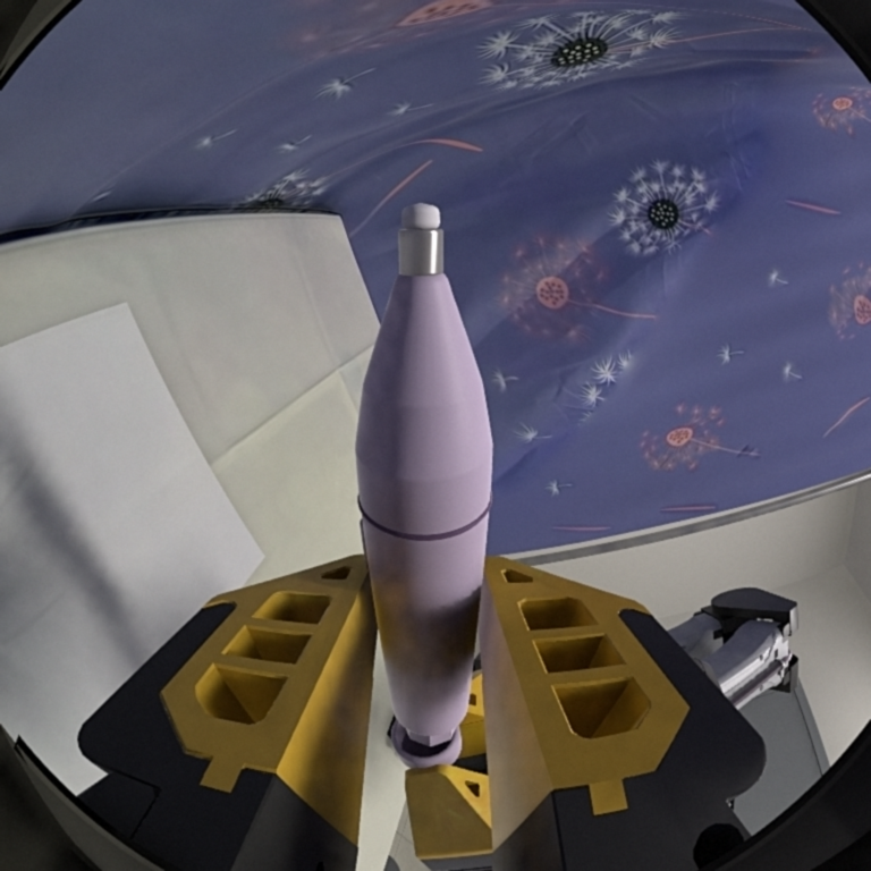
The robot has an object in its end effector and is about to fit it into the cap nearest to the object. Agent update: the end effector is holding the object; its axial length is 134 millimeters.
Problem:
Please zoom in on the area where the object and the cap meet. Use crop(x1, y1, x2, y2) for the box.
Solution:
crop(330, 600, 540, 810)
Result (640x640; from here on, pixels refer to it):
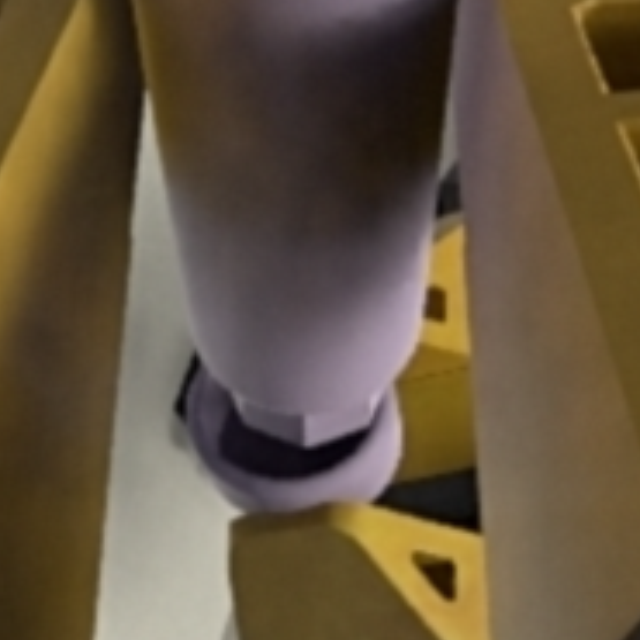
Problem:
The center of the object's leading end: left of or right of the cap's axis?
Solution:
right
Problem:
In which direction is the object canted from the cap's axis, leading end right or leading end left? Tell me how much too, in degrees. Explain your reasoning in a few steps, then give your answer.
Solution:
Leading end at (307, 373)
50 mm back along its center line: (299, 105)
If it were straight, that would be at (230, 94)
The difference has a component of 62.9 px right
At about 13.57 px/mm, that's 62.9 / 13.57 = 4.6 mm
Its rear end leans asin(4.6 / 50) = 5° that way, so its leading end points left
Answer: 5 deg left
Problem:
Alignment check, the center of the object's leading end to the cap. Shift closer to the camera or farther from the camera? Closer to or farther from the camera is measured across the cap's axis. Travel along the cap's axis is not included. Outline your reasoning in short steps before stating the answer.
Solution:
Leading end at (307, 373), cap at (288, 401)
Gap along the axis ≈ 1.8 mm
Pushed straight in, it lands at (309, 380)
Its miss has a component of 15.1 px farther from the camera
Scale that way ≈ 8.36 px/mm
Offset = 15.1 / 8.36 = 1.8 mm
Answer: closer
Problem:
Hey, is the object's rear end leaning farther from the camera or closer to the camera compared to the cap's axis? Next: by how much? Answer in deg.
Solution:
3 deg closer
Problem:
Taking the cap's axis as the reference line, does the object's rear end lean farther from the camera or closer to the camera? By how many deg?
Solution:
3 deg closer
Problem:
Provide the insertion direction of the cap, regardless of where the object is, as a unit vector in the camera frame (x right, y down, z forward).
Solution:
[0.11, 0.88, 0.46]
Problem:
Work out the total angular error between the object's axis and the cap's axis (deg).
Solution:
6
